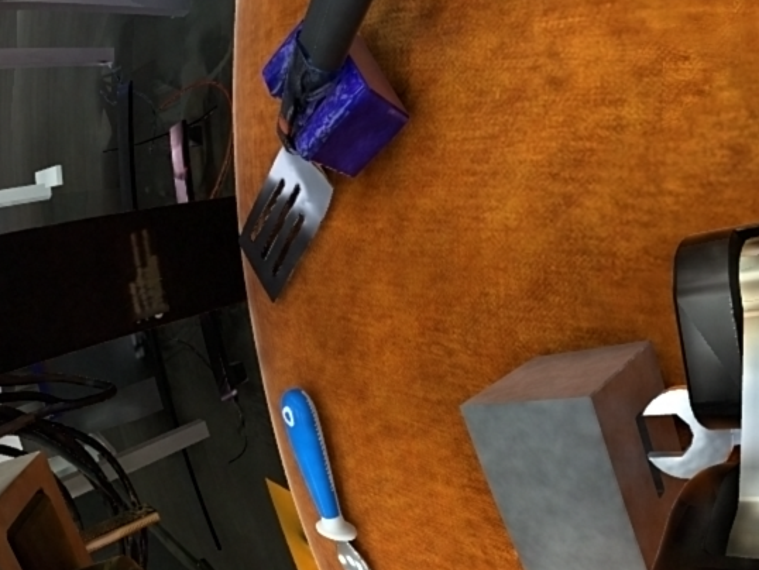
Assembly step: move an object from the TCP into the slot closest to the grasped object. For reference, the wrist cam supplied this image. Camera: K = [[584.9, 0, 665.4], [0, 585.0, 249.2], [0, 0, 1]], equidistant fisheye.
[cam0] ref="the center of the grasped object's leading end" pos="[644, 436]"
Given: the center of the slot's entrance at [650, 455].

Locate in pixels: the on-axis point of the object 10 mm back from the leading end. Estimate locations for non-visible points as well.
[676, 433]
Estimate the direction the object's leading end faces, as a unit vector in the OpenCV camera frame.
[-0.95, 0.18, 0.26]
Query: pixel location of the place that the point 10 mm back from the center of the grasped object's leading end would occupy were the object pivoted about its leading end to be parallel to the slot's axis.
[675, 434]
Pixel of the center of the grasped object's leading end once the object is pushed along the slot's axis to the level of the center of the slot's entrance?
[642, 436]
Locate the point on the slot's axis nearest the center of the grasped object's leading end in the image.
[652, 455]
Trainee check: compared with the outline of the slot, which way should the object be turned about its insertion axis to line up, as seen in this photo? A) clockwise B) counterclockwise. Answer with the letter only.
B
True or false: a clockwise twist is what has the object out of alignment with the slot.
True
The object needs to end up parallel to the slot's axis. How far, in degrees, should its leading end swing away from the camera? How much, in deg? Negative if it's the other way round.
6
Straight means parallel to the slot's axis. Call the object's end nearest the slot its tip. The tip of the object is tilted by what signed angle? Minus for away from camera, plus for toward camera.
+6°
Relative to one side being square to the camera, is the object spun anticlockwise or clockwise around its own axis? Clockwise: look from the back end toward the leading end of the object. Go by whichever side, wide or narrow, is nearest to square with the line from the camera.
anticlockwise
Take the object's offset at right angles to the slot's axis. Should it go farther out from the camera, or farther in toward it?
Farther out from the camera, 5 mm.
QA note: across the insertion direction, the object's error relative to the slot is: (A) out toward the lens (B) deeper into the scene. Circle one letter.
A
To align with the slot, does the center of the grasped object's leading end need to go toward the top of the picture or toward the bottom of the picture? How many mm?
down, 6 mm
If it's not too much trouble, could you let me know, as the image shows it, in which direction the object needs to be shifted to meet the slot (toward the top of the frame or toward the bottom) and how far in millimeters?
Toward the bottom of the frame, 6 mm
